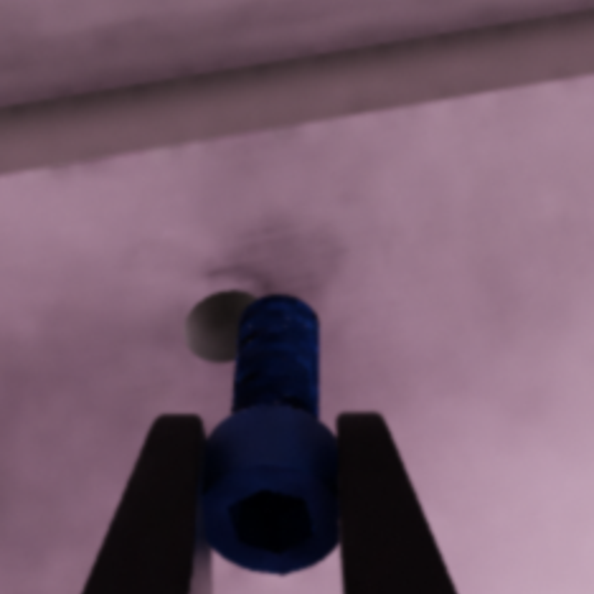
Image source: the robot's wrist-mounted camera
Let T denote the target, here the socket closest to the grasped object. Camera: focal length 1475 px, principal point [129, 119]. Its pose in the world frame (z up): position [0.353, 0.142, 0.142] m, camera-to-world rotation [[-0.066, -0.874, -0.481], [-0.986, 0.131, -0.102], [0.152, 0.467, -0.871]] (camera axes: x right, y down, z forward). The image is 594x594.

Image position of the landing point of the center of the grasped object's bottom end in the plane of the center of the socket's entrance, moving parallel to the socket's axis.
[270, 303]
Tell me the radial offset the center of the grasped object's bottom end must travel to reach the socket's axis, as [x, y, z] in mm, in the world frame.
[-2.2, 4.6, 0.0]
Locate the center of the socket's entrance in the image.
[227, 327]
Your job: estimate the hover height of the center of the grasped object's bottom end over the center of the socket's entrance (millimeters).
3.6 mm
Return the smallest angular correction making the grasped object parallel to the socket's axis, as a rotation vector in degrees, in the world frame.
[15, 0, 0]
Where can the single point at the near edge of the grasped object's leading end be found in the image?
[267, 291]
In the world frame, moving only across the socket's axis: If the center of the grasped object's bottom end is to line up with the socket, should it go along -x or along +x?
-x
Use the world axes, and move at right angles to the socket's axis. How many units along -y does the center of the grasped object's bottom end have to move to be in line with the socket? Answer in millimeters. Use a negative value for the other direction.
-4.6
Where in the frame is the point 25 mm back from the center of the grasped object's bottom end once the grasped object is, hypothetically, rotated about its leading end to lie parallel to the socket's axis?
[347, 492]
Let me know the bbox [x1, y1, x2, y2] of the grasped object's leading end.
[238, 291, 318, 356]
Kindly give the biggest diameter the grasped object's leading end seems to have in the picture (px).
81 px
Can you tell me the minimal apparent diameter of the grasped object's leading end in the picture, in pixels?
64 px
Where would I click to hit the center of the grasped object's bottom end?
[278, 324]
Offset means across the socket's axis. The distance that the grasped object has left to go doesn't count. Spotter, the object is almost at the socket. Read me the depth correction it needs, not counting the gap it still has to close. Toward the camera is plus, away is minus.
-0.9 mm
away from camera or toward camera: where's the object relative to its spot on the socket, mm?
toward camera, 0.9 mm
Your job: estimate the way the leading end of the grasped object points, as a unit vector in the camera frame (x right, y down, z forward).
[0.11, -0.48, 0.87]
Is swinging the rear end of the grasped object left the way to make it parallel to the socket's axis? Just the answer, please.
no
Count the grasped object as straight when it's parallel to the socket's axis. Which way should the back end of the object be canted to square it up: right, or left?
It should be canted right.
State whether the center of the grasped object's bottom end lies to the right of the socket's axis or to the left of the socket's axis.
right
